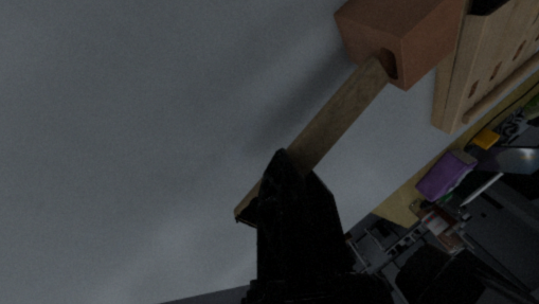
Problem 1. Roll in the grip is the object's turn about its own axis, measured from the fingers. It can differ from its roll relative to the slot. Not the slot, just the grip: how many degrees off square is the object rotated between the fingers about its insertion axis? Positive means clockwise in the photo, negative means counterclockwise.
-12°
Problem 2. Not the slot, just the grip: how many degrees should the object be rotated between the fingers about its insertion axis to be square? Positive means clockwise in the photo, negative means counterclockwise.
12°
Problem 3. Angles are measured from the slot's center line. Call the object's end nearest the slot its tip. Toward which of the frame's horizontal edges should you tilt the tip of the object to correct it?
Toward the bottom edge
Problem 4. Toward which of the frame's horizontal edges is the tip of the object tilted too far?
Toward the top edge
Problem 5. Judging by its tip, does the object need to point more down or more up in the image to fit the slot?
down
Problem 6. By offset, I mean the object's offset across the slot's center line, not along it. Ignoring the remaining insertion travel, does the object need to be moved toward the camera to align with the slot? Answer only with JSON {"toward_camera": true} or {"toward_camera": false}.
{"toward_camera": true}
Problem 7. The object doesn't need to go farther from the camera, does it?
No, it doesn't.
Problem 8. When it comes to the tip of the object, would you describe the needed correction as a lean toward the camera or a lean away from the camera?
Toward
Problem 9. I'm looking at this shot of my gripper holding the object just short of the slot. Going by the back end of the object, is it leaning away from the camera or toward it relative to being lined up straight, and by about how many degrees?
Toward the camera, 2°
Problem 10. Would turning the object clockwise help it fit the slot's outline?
Yes.
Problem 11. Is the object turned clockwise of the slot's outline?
No.
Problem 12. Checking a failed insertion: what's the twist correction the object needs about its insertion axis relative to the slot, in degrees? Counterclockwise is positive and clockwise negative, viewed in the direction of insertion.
-20°
